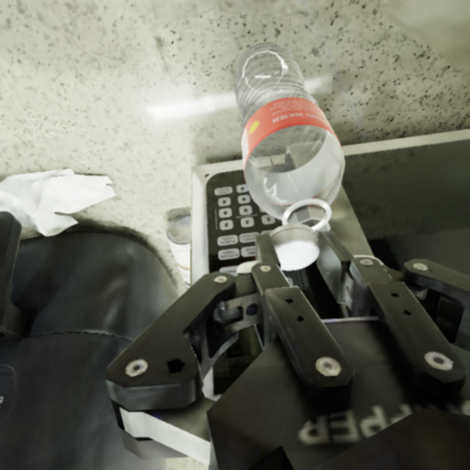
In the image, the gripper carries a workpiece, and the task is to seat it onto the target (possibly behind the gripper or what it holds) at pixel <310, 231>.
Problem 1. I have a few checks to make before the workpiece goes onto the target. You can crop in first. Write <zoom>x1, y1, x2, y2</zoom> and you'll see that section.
<zoom>200, 170, 360, 330</zoom>
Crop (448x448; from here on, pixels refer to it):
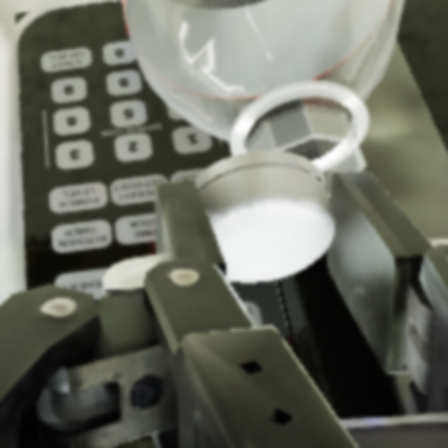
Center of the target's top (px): (309, 172)
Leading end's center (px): (253, 196)
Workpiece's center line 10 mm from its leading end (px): (263, 237)
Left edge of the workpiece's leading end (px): (184, 214)
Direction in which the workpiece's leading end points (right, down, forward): [-0.06, -0.77, 0.64]
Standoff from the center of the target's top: 0.0047 m
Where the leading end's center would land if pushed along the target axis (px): (249, 177)
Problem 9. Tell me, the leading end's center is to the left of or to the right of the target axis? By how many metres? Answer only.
0.0116 m left
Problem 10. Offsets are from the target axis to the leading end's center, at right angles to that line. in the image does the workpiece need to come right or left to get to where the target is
right
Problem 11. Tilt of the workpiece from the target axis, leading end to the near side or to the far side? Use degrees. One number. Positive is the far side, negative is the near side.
1
